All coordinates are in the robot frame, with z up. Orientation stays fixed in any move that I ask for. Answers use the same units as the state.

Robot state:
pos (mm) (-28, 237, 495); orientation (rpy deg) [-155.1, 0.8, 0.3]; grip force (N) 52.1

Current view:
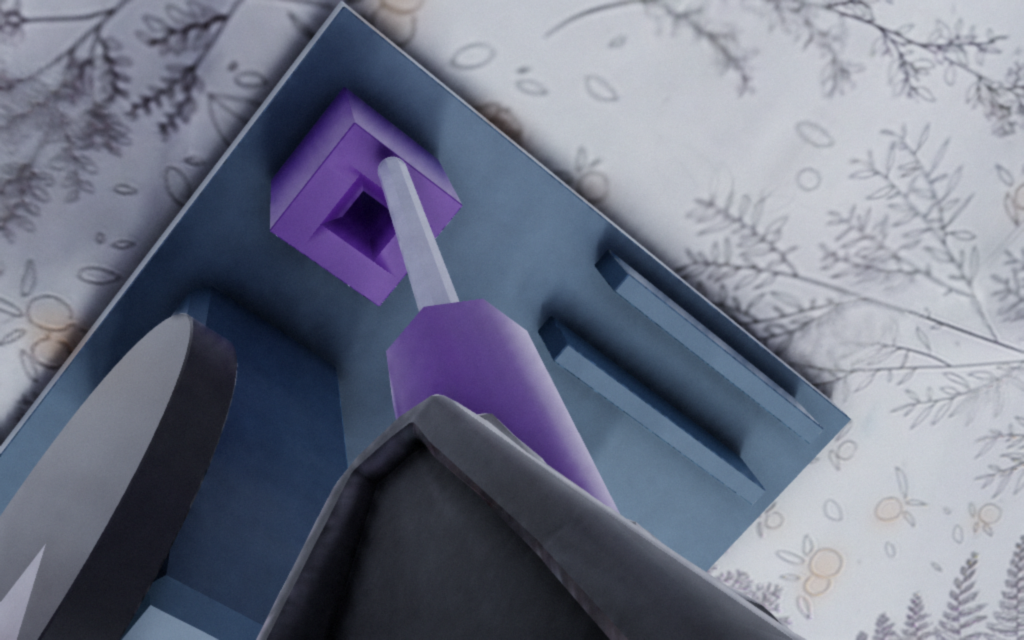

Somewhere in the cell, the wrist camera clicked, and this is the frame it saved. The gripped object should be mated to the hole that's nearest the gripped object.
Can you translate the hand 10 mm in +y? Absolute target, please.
(-28, 247, 495)
